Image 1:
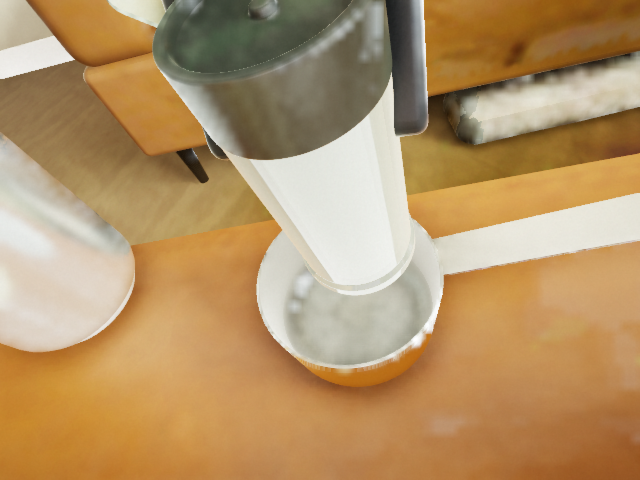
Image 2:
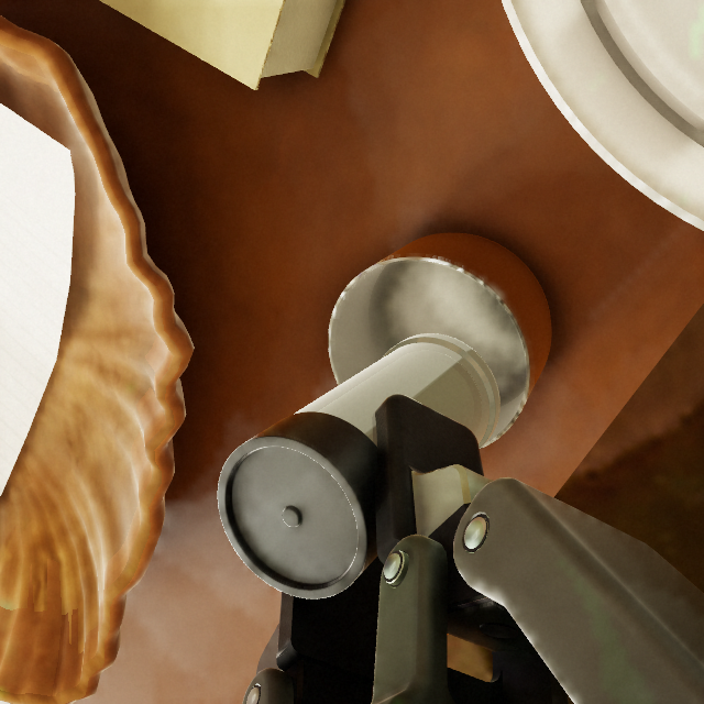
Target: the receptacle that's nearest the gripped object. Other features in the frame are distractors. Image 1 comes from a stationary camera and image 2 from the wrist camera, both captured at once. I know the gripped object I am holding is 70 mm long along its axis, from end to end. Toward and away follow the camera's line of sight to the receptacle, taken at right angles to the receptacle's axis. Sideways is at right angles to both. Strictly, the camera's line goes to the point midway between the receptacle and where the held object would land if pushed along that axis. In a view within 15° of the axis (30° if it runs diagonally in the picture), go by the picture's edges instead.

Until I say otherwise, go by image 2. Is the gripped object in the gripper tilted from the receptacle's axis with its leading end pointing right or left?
right

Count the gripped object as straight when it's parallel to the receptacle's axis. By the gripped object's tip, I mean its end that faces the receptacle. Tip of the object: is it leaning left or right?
Right.

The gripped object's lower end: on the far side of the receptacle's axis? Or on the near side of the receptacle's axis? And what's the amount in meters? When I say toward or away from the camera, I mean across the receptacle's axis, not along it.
far side, 0.0035 m

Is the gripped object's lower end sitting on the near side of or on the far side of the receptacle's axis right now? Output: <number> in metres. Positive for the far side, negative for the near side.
+0.0035

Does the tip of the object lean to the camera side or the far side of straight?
It leans to the far side, by 4°.

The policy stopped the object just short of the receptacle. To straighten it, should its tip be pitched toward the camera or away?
Its tip should be pitched toward the camera.

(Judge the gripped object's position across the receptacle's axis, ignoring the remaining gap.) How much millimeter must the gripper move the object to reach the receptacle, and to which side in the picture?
8.6 mm to the left
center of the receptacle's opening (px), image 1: [345, 272]
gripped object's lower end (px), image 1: [357, 242]
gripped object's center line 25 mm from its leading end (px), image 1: [338, 194]
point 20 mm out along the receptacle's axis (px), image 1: [333, 234]
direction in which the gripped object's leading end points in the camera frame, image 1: [0.27, 0.46, 0.84]
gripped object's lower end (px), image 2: [437, 396]
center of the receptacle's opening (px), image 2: [423, 360]
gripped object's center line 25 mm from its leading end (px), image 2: [395, 431]
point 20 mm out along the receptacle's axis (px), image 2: [392, 393]
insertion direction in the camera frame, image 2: [0.43, -0.37, 0.82]
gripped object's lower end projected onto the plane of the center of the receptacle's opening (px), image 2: [441, 392]
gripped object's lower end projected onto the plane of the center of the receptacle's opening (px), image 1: [358, 247]

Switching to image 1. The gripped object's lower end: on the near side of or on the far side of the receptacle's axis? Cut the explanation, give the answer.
far side

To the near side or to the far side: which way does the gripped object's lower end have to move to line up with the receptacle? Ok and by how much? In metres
near side, 0.0073 m
